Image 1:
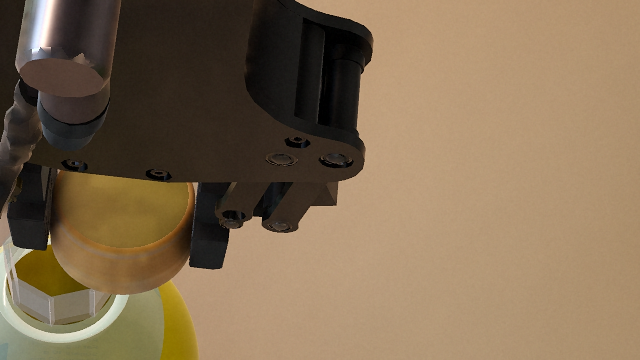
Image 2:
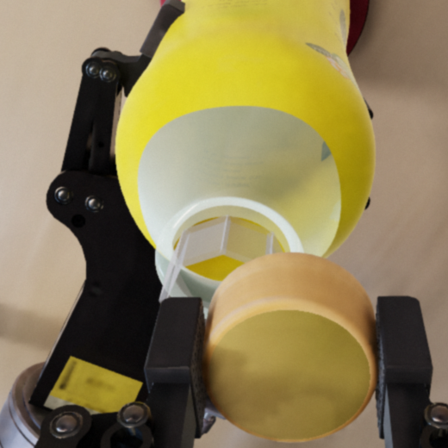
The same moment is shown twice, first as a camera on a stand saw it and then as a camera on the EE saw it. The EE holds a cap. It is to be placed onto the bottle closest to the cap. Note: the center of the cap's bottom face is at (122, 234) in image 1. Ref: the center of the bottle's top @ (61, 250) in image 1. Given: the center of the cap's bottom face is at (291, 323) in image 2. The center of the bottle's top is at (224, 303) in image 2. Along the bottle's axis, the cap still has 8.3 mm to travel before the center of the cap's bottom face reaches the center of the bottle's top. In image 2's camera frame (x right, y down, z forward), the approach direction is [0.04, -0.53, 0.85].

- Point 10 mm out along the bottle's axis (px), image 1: (60, 229)
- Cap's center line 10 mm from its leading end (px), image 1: (123, 209)
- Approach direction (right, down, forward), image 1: [-0.11, 0.49, 0.86]
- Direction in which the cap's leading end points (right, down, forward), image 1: [-0.12, 0.56, 0.82]
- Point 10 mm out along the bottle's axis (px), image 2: (219, 335)
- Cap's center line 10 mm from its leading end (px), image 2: (289, 355)
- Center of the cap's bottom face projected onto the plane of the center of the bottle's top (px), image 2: (291, 297)
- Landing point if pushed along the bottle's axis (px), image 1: (121, 251)

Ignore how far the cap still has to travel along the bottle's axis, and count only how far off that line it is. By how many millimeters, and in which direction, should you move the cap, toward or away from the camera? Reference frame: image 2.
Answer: 2.8 mm away from the camera

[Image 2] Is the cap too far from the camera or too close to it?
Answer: Too close to the camera, by 2.8 mm.

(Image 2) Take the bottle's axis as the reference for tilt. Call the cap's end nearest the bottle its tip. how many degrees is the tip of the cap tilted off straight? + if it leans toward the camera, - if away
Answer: -5°

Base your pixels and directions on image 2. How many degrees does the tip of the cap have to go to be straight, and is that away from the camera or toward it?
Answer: 5°, toward the camera
